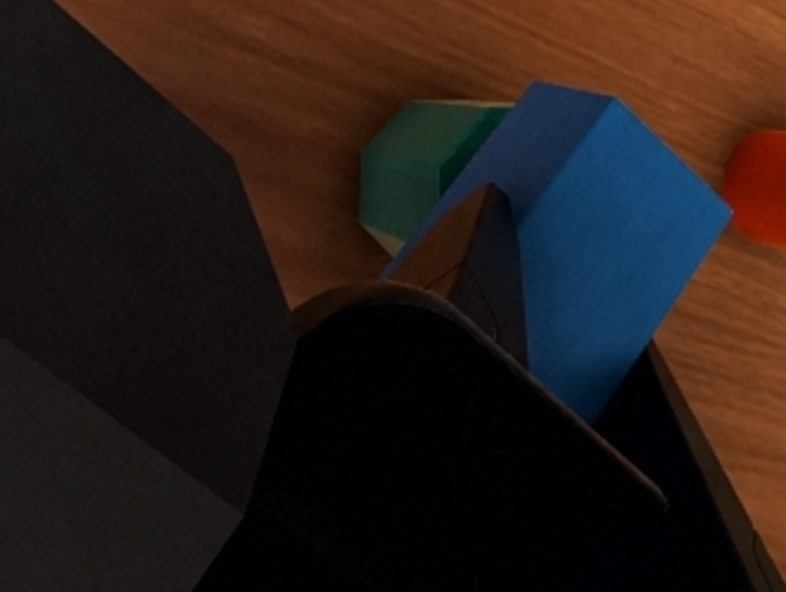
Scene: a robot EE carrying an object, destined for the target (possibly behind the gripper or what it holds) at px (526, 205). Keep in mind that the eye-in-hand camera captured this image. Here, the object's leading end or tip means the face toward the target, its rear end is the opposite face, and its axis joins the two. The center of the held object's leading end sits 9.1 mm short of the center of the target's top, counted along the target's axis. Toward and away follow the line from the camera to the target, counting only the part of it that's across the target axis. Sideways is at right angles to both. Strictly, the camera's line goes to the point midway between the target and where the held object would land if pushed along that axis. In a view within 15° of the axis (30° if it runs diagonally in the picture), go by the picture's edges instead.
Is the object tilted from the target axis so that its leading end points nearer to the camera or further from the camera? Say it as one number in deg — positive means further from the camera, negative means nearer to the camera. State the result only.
3
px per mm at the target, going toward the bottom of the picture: 5.7
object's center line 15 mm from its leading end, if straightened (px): [525, 288]

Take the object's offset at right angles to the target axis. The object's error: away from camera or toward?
Toward the camera.

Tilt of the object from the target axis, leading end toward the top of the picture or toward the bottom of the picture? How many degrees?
up, 5°

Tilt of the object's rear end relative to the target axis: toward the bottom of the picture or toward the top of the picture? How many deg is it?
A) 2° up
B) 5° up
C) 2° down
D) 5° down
D
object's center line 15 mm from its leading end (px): [517, 296]
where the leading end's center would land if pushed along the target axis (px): [459, 261]
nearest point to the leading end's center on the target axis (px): [551, 211]
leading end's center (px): [482, 270]

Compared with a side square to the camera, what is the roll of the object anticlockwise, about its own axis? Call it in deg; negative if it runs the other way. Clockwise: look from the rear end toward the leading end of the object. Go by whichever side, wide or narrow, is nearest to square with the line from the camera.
-4
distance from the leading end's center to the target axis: 15.9 mm
